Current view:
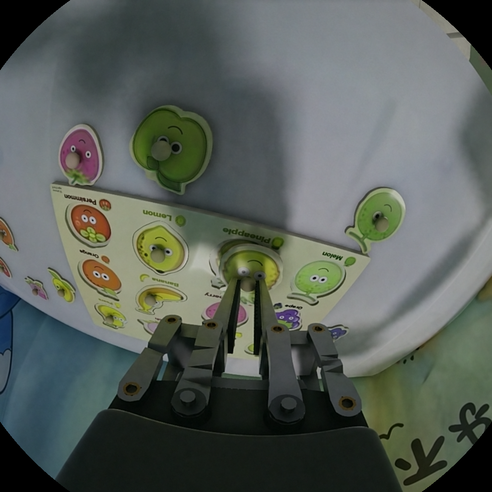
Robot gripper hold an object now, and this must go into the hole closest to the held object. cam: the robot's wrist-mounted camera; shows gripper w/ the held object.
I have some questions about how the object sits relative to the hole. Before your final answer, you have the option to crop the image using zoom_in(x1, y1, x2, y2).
zoom_in(160, 190, 300, 330)
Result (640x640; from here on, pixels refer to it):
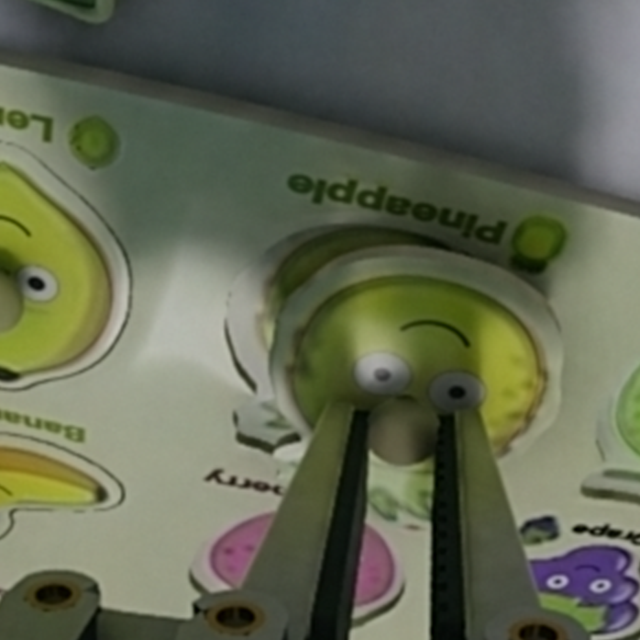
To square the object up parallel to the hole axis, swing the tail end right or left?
Right
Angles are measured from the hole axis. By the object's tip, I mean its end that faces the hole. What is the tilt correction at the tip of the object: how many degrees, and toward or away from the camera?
3° toward the camera
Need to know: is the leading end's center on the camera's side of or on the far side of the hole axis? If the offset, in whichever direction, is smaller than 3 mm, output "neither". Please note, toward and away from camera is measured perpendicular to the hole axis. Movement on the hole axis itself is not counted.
neither
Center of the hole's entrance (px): [357, 368]
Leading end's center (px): [408, 398]
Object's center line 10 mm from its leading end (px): [405, 438]
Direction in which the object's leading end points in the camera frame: [0.06, -0.55, 0.83]
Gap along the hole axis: 10 mm
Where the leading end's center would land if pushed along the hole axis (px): [407, 360]
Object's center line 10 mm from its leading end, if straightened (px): [408, 440]
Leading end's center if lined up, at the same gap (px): [355, 406]
